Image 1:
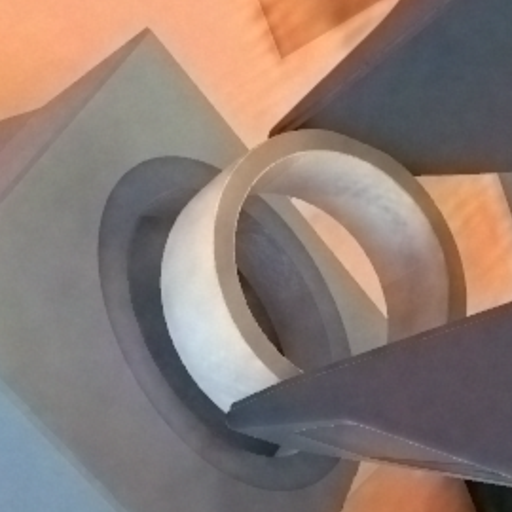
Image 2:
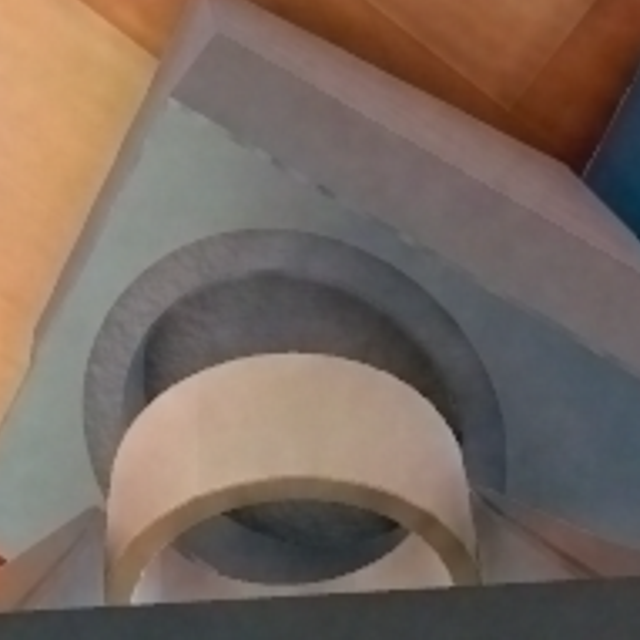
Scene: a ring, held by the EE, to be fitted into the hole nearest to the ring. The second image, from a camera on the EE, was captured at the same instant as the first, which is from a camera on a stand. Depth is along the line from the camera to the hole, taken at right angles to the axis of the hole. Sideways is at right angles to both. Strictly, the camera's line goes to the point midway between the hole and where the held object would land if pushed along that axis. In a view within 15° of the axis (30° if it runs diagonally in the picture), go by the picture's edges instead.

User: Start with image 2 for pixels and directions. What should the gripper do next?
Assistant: Tilt the ring's back end 16 degrees to the left and 13 degrees nearer to the camera, pivoting on its leading end. Move the ring 1.5 mm to the left and 1.1 mm further from the camera. Then push it straight in.
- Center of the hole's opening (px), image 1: (236, 320)
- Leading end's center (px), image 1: (288, 305)
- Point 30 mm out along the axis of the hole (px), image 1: (398, 229)
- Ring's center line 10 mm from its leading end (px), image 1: (326, 281)
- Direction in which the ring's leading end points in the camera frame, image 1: [-0.50, 0.24, 0.83]
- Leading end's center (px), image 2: (287, 484)
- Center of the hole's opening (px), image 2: (287, 435)
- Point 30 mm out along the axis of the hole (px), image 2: (232, 624)
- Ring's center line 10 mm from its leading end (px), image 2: (291, 568)
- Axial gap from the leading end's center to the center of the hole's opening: 9.5 mm
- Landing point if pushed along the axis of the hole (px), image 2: (301, 432)
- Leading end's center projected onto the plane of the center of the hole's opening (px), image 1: (240, 331)
